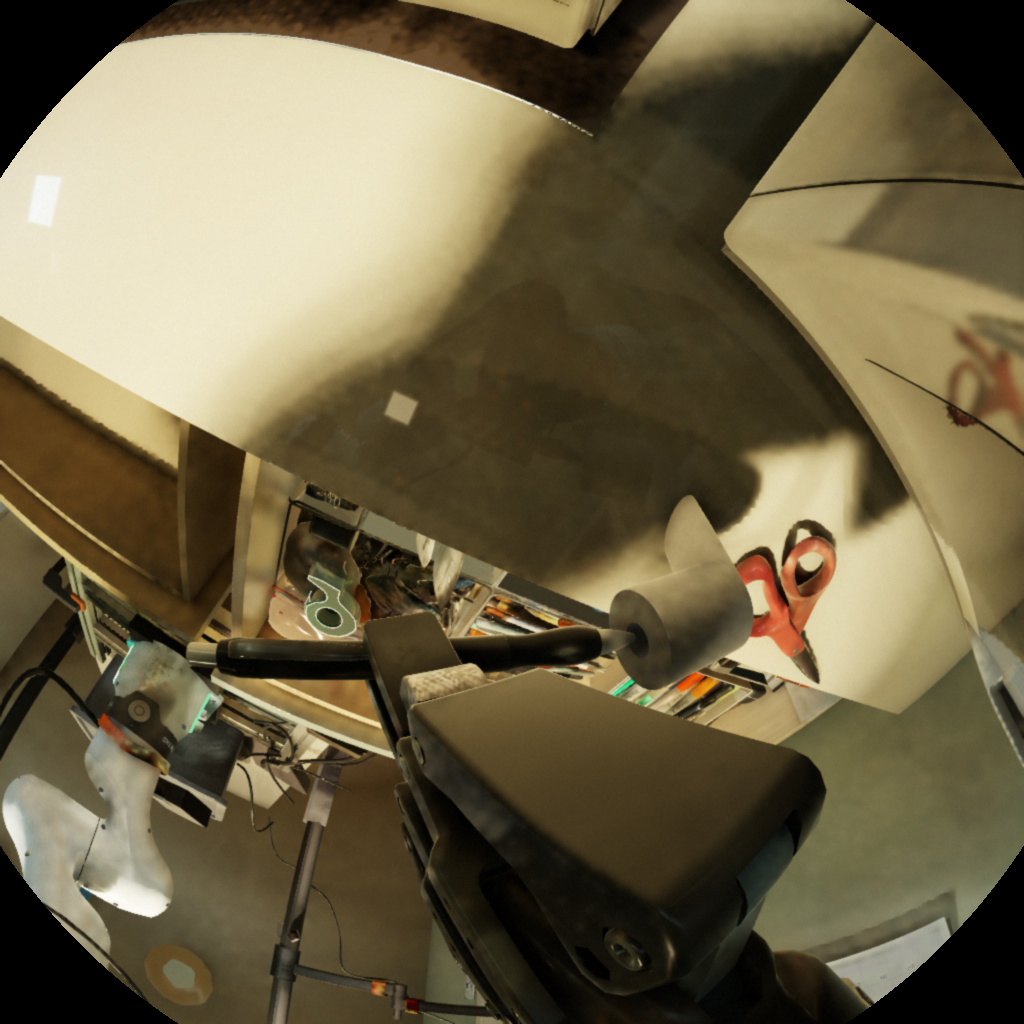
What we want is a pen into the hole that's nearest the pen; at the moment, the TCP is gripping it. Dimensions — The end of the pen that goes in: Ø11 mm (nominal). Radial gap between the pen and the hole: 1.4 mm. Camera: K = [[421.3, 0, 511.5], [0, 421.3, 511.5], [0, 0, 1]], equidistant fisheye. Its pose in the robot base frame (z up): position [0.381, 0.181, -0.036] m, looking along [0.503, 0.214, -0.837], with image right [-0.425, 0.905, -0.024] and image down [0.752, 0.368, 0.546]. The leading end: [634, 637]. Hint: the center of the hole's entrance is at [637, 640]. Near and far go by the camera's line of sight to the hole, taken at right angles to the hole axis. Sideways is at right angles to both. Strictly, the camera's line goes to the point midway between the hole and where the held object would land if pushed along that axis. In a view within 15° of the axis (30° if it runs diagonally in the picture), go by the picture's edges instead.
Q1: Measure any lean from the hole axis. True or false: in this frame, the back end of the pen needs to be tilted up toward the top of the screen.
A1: False
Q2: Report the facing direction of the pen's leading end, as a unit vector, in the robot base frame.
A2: [-0.22, 0.93, -0.29]
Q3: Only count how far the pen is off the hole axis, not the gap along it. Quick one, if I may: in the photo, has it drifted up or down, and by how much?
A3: Up, 1.6 mm
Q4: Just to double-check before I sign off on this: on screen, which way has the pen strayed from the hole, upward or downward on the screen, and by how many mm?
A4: Upward, 1.6 mm
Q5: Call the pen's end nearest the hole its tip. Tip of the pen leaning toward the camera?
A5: No
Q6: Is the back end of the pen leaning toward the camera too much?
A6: Yes
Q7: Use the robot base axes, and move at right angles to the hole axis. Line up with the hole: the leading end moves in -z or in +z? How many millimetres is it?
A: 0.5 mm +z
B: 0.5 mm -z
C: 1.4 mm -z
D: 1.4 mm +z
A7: D
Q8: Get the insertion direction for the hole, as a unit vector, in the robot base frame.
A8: [-0.37, 0.85, -0.38]
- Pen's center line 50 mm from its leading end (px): [497, 653]
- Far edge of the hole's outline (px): [628, 644]
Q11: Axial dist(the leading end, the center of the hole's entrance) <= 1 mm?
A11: Yes
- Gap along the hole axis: 0.6 mm
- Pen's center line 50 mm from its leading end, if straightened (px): [500, 681]
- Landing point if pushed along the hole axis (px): [635, 636]
